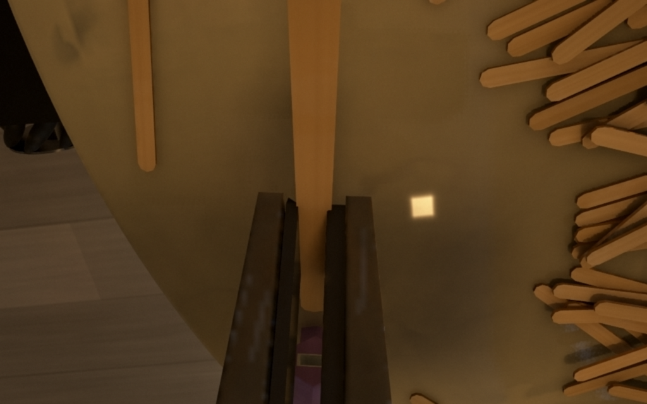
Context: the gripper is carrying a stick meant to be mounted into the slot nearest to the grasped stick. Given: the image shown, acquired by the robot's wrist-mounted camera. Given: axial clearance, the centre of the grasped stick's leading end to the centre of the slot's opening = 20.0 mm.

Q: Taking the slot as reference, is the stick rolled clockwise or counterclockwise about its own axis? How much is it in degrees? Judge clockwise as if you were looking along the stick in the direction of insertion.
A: 0 deg
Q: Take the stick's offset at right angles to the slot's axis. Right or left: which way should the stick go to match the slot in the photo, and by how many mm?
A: Right, 0.6 mm
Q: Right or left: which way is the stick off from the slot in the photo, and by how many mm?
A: Left, 0.6 mm
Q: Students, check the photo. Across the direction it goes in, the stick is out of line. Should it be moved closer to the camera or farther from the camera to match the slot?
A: Closer
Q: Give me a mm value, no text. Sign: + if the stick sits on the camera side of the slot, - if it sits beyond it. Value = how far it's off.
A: -3.0
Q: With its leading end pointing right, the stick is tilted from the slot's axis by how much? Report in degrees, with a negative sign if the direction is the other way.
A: 1
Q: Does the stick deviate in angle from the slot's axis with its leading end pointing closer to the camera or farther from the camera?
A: farther
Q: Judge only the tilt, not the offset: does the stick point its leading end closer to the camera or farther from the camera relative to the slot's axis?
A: farther
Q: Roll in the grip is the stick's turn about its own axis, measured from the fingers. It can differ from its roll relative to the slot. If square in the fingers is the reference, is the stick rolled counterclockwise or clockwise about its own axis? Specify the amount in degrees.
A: clockwise, 1 deg
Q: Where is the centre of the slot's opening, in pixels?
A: (314, 360)
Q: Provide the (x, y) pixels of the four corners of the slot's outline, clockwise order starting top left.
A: (300, 354), (328, 356), (328, 366), (299, 364)
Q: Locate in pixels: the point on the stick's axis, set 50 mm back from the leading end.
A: (314, 169)
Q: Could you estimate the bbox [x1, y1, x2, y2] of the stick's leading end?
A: [303, 305, 324, 312]
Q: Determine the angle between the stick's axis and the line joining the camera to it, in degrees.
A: 24 deg
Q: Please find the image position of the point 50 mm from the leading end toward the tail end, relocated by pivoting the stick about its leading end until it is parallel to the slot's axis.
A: (320, 148)
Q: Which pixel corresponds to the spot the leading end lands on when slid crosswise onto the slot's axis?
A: (316, 321)
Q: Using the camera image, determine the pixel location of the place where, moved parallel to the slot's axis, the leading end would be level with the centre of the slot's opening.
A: (312, 348)
